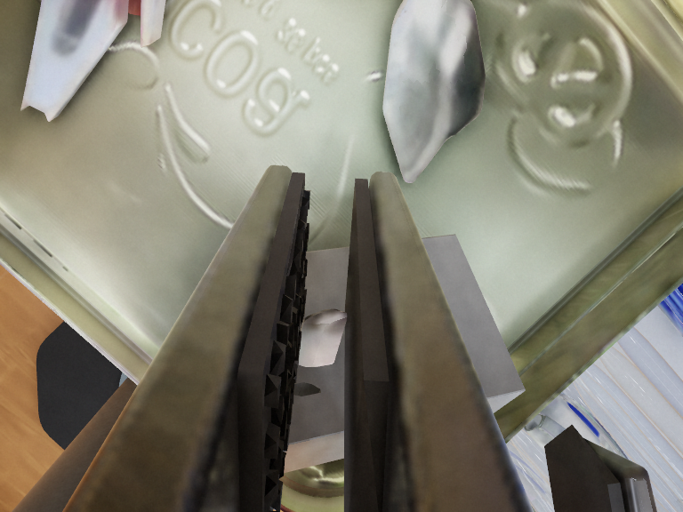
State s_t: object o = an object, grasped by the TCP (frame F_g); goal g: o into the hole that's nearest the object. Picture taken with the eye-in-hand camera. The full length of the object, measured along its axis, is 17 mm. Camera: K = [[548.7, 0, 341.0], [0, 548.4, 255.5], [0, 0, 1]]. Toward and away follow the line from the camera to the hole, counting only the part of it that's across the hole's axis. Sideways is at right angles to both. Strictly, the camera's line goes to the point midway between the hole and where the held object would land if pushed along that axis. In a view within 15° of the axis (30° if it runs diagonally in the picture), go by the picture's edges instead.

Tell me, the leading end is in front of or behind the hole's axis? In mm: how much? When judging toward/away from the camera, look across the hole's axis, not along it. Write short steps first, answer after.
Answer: Leading end at (312, 364), hole at (302, 389)
Gap along the axis ≈ 30.2 mm
Pushed straight in, it lands at (290, 415)
Its miss has a component of 29.1 px toward the viewer
Scale that way ≈ 4.35 px/mm
Offset = 29.1 / 4.35 = 6.7 mm
So: 6.7 mm in front
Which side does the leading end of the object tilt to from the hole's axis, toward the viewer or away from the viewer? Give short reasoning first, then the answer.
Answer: If it were straight, the object would be seen about 24° from end-on
It's seen about 29° from end-on
Its tail end leans 29 - 24 = 5° away from the viewer, so its leading end points toward the viewer
So: Toward
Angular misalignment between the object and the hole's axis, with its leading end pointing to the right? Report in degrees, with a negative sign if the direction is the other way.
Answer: 3
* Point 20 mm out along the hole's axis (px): (317, 355)
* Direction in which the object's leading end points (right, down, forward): [-0.18, 0.62, 0.76]
